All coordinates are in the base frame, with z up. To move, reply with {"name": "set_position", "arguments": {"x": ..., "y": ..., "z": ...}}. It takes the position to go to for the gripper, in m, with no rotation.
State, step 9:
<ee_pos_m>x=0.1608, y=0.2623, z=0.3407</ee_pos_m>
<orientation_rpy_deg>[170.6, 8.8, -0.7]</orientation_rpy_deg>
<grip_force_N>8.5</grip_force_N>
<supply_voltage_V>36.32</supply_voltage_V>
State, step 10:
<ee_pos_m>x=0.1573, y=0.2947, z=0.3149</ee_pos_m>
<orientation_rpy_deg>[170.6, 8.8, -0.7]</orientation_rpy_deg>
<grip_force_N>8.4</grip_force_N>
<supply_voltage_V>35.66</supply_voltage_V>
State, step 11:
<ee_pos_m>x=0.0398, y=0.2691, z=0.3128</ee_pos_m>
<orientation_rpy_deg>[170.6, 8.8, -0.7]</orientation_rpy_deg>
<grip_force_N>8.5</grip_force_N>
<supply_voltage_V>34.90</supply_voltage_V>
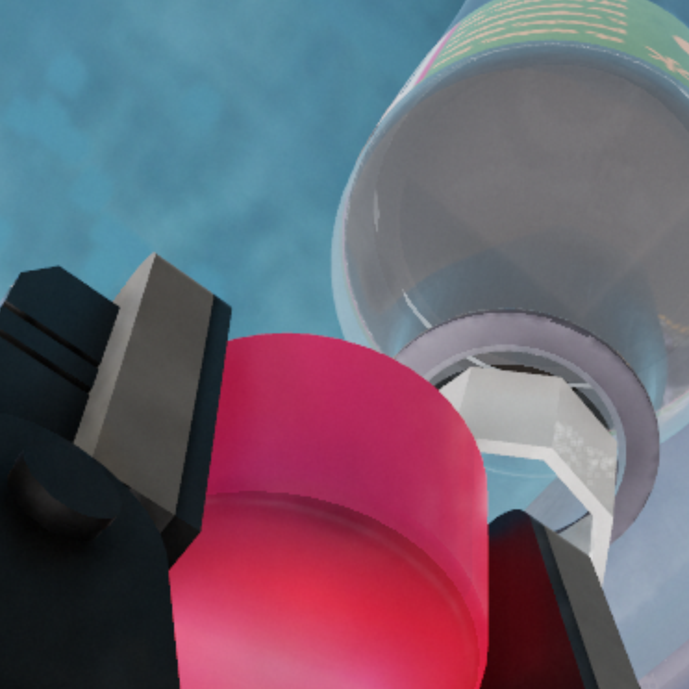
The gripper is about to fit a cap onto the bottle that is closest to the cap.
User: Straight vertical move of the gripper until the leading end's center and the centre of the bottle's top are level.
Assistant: {"name": "set_position", "arguments": {"x": 0.0398, "y": 0.2691, "z": 0.2895}}
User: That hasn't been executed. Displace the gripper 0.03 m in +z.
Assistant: {"name": "set_position", "arguments": {"x": 0.0398, "y": 0.2691, "z": 0.3428}}
